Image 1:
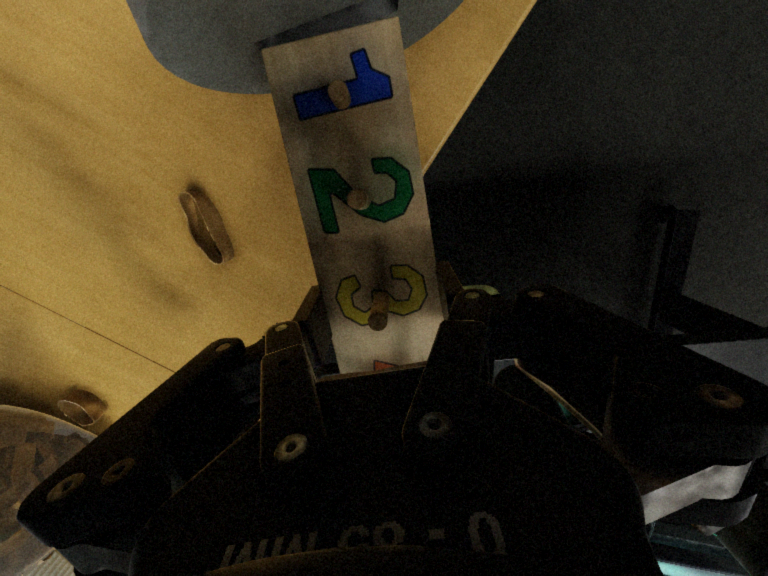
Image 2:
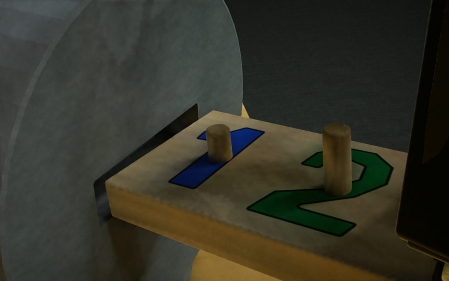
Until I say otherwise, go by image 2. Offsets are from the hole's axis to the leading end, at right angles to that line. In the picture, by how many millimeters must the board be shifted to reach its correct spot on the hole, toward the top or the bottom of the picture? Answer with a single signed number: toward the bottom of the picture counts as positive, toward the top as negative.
+1 mm

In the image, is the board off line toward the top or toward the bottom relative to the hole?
Toward the top

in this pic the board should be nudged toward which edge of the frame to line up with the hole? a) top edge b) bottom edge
b

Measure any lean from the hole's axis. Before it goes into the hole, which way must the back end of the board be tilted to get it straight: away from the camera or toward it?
The back end must be tilted 8° away from the camera.

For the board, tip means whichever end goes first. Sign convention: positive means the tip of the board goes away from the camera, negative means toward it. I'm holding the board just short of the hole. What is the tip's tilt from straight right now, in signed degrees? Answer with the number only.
8

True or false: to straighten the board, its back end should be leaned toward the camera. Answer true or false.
false

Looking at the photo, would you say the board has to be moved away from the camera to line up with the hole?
Yes
